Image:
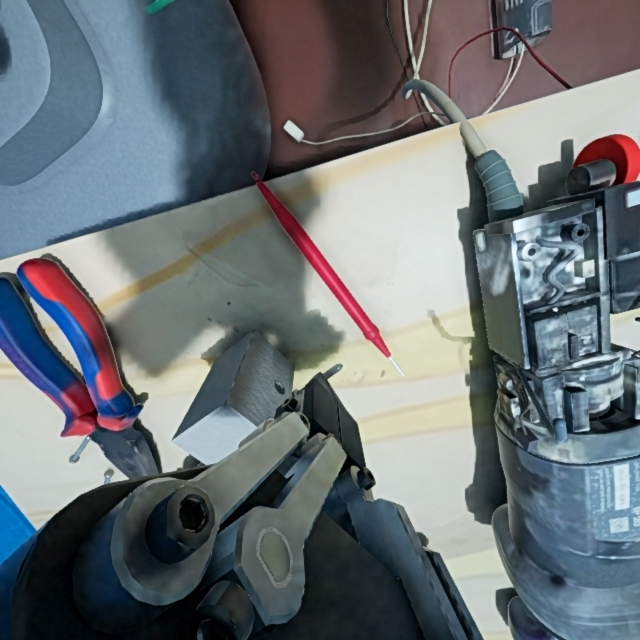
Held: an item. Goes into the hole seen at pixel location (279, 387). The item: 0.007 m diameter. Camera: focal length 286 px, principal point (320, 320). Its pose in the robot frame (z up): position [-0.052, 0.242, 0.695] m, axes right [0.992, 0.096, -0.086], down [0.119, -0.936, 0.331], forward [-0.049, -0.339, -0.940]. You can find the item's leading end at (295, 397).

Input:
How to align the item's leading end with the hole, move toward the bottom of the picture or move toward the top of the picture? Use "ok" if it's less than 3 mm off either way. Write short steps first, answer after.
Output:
Leading end at (295, 397), hole at (279, 387)
Gap along the axis ≈ 8.4 mm
Pushed straight in, it lands at (283, 405)
Its miss has a component of 16.5 px toward the bottom of the picture
Scale that way ≈ 1.87 px/mm
Offset = 16.5 / 1.87 = 8.8 mm
=> Up
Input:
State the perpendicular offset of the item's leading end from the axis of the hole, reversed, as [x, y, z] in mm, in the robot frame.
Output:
[-4.0, 4.1, -9.5]
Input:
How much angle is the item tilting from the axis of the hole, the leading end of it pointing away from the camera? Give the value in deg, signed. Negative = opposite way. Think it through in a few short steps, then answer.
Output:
If it were straight, the item would be seen about 62° from end-on
It's seen about 57° from end-on
Its rear end leans 62 - 57 = 5° nearer to the camera, so its leading end points further from the camera
=> 5
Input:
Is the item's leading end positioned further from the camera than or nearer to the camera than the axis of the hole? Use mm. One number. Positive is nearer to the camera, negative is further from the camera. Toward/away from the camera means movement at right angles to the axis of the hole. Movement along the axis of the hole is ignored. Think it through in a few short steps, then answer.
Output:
Leading end at (295, 397), hole at (279, 387)
Gap along the axis ≈ 8.4 mm
Pushed straight in, it lands at (283, 405)
Its miss has a component of 6.5 px nearer to the camera
Scale that way ≈ 0.96 px/mm
Offset = 6.5 / 0.96 = 6.8 mm
=> 6.8
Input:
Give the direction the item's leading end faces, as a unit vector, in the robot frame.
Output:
[-0.68, -0.74, -0.06]
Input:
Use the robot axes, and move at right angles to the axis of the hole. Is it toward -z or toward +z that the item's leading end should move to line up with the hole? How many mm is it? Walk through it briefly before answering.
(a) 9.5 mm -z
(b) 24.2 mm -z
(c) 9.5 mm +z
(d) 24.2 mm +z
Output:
Move toward the bottom of the picture ≈ -8.8 mm, along [0.65, -0.67, 0.36]
Move further from the camera ≈ 6.8 mm, along [0.25, -0.26, -0.93]
z: -8.8 × 0.36 + 6.8 × -0.93 = -9.5 mm
=> a
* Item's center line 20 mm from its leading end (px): (323, 377)
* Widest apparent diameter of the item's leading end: 13 px
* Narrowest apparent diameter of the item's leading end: 7 px
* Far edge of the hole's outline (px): (283, 385)
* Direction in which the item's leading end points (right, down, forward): [-0.74, 0.59, 0.33]
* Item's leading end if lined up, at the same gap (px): (291, 380)
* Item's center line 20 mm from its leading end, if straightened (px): (325, 378)
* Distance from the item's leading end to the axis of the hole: 11.1 mm
